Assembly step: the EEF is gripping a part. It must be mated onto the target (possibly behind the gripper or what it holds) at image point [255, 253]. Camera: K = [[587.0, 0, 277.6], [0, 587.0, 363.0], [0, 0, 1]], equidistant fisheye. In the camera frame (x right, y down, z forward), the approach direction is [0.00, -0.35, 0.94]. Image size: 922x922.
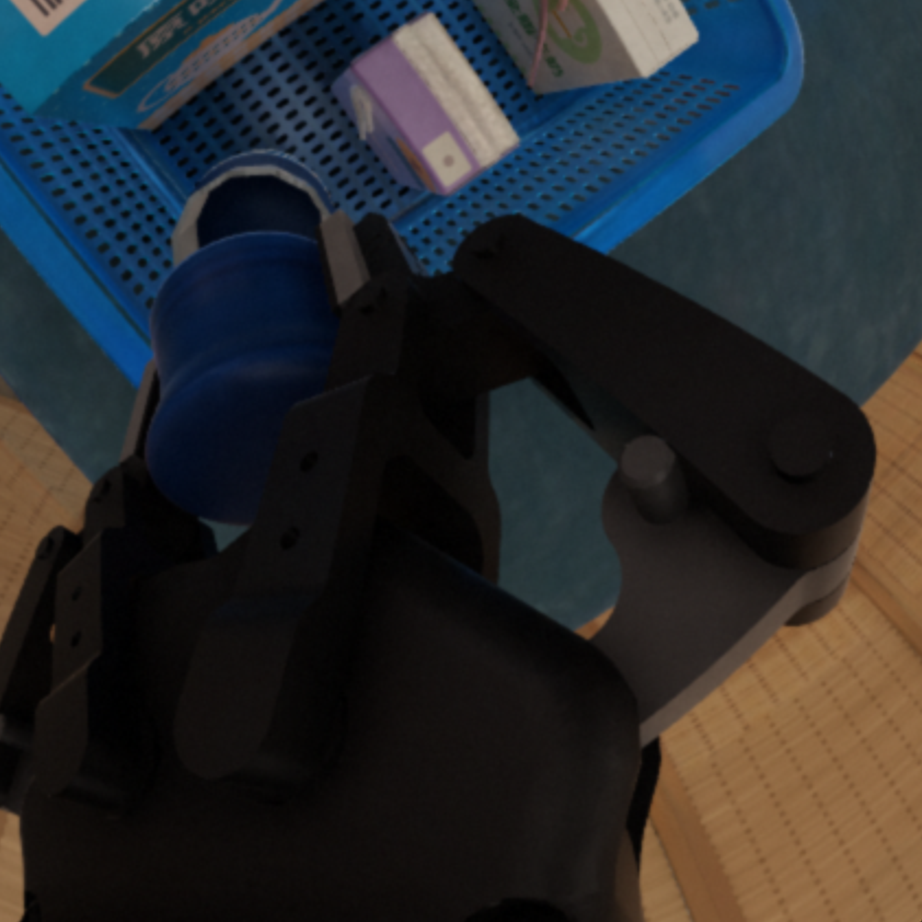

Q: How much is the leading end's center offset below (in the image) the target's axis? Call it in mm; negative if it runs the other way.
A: 13.0
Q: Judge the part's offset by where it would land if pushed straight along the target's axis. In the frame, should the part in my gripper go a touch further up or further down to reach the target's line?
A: up
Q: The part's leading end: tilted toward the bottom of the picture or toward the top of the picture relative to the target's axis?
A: Up
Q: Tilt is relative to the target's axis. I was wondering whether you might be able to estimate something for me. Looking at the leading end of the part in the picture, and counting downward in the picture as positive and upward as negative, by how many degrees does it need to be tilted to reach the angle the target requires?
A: +24°
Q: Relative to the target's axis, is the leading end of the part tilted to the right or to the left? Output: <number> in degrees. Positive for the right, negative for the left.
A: -10
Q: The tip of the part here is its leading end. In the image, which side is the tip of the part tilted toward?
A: Left
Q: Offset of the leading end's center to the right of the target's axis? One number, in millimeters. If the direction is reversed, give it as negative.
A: 0.6
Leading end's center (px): (256, 322)
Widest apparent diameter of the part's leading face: 213 px
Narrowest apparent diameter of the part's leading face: 160 px
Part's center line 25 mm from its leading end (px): (276, 407)
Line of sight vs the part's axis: 41°
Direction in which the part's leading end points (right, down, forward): [-0.17, -0.70, 0.70]
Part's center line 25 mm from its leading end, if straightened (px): (252, 362)
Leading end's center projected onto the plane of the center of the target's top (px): (258, 306)
